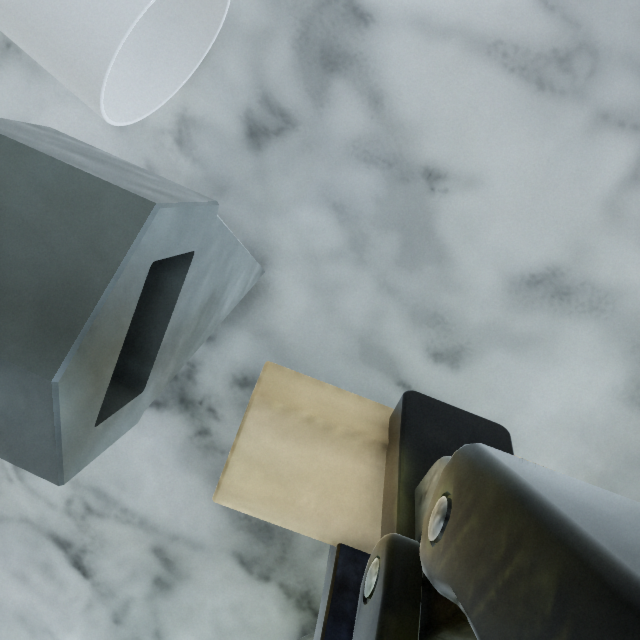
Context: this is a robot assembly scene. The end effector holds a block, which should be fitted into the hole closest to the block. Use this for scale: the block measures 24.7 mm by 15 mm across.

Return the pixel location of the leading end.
(238, 428)

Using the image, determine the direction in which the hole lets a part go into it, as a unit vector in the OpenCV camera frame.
[-0.91, -0.41, 0.05]

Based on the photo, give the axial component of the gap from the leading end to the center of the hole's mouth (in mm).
17.5

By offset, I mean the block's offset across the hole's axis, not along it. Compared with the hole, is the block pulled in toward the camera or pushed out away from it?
Pushed out

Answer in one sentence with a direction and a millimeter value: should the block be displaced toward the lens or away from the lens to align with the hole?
It should be displaced 22.0 mm toward the lens.

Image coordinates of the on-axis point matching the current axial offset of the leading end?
(246, 380)

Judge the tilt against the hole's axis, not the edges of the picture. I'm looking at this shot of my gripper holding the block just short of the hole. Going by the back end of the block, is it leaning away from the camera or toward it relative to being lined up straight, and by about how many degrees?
Away from the camera, 5°

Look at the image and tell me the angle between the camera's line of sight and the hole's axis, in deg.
73

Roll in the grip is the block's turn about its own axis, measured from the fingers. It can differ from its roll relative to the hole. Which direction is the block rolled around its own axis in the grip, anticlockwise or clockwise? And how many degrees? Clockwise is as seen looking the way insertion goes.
8° clockwise

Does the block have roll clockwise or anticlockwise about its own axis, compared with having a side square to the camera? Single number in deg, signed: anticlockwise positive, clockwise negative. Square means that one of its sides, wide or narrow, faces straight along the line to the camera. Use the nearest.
33

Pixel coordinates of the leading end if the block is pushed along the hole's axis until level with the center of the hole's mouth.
(156, 390)

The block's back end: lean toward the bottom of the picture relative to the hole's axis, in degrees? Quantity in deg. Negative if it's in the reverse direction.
-4

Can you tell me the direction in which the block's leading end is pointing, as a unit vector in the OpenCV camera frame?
[-0.93, -0.36, -0.05]

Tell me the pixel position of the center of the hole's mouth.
(147, 334)

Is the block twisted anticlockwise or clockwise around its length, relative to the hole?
anticlockwise

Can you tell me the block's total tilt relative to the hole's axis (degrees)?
6
